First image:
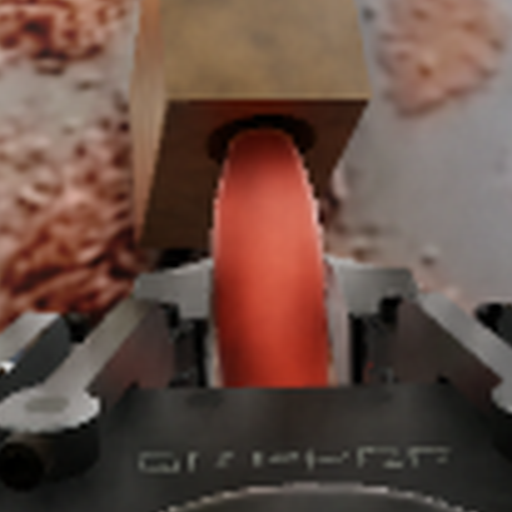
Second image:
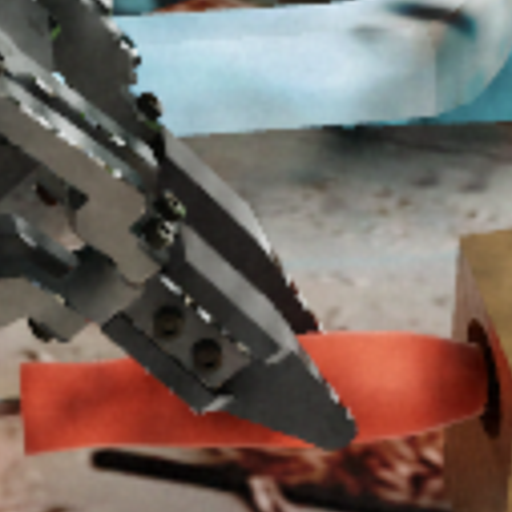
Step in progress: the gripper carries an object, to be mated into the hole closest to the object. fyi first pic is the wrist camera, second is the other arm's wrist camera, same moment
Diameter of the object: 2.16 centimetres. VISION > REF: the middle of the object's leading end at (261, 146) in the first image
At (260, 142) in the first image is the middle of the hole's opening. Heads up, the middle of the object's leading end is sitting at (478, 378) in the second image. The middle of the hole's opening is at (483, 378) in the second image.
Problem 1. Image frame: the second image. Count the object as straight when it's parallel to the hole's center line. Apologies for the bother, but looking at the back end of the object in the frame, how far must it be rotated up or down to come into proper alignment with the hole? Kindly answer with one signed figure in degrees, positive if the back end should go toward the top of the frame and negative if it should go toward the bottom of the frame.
-6.0°

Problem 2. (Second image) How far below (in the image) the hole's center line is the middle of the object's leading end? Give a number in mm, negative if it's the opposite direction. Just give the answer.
-0.2
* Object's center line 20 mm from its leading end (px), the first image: (266, 230)
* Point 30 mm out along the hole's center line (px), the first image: (276, 275)
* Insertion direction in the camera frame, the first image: [-0.07, -0.85, 0.51]
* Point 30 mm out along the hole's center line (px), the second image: (334, 405)
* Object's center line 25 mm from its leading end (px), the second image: (352, 386)
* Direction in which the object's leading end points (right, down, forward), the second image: [0.98, -0.06, 0.19]
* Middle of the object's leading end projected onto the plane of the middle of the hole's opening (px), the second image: (483, 377)
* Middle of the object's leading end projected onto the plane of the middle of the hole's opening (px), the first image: (261, 141)
